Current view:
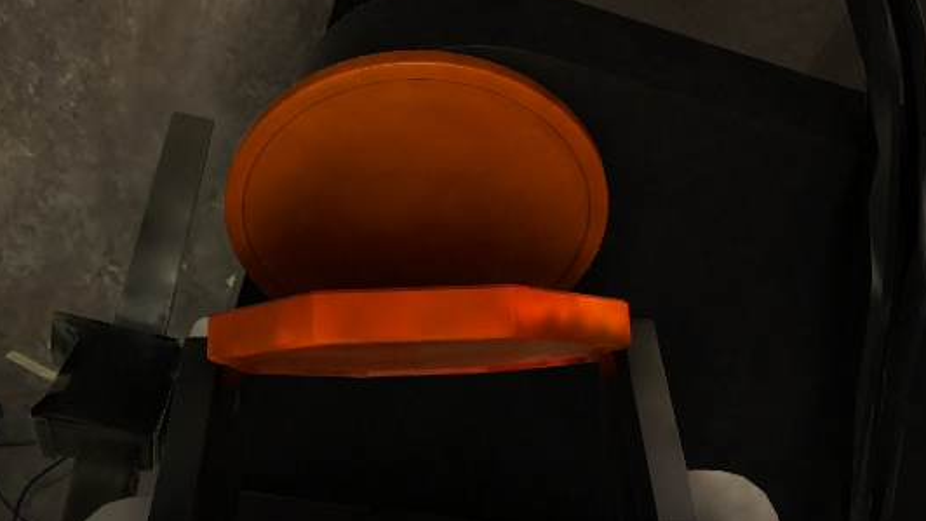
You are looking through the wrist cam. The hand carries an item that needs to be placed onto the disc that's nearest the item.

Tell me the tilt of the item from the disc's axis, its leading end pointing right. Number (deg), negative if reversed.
-1

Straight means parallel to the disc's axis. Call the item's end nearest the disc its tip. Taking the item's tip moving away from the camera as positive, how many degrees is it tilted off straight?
-34°

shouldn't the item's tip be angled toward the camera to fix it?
no

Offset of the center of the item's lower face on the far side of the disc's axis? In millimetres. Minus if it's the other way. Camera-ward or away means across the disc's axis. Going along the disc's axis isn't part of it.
+4.3

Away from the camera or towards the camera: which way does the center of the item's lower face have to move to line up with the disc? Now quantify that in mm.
4.3 mm towards

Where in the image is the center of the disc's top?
[416, 226]

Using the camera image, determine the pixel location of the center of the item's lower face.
[420, 318]

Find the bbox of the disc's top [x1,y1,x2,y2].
[223, 62, 608, 348]

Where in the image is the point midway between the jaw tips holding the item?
[422, 336]

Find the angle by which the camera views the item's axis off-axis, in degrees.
82

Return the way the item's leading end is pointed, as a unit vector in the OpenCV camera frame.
[-0.03, -0.98, 0.19]

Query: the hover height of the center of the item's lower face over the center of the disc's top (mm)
17.4

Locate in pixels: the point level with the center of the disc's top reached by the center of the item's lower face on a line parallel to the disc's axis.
[419, 243]

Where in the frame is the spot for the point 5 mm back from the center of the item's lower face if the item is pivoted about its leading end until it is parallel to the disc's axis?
[421, 341]

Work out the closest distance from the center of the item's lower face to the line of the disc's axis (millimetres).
4.3
